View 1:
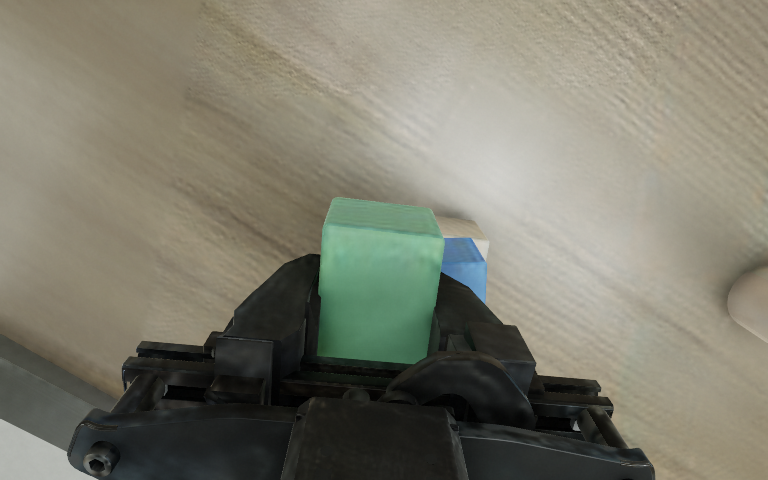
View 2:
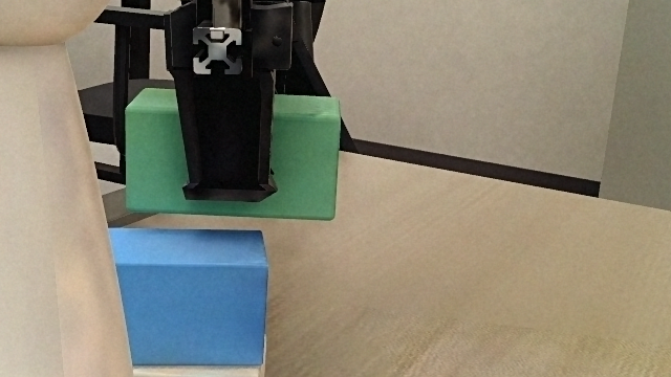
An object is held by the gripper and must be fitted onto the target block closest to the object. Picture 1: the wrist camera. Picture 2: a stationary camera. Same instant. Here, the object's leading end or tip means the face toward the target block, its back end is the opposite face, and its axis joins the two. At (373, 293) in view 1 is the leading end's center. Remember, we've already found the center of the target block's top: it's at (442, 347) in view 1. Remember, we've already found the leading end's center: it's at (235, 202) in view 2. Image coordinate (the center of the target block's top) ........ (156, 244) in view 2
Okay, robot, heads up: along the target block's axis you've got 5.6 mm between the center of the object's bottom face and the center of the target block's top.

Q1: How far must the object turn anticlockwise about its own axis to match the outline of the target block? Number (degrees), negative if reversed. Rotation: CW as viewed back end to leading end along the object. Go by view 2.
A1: 8
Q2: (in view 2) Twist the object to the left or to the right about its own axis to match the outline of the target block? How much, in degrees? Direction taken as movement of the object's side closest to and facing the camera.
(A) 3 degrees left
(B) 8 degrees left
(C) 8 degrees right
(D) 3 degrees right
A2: C
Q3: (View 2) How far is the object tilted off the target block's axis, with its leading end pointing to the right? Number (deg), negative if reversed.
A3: 1
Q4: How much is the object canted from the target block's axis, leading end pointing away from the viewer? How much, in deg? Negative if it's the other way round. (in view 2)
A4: 0
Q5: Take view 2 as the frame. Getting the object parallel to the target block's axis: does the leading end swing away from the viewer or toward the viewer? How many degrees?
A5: 0 degrees
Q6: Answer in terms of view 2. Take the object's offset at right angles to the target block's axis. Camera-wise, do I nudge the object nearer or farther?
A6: nearer
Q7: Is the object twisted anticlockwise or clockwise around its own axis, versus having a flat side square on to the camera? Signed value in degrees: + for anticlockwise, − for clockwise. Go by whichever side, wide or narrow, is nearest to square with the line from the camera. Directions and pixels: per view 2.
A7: -4
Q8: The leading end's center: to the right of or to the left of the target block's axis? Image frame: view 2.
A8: right
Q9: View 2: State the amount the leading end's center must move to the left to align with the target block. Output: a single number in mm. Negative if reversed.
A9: 21
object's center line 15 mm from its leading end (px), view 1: (372, 314)
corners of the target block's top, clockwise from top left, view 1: (396, 263), (487, 260), (483, 422), (400, 425)
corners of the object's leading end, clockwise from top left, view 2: (143, 183), (333, 192), (336, 222), (124, 213)
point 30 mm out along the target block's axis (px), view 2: (158, 134)
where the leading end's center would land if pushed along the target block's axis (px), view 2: (234, 220)
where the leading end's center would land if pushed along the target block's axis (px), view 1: (373, 286)
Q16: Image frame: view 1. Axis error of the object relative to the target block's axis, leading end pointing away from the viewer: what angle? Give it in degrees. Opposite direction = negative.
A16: -1
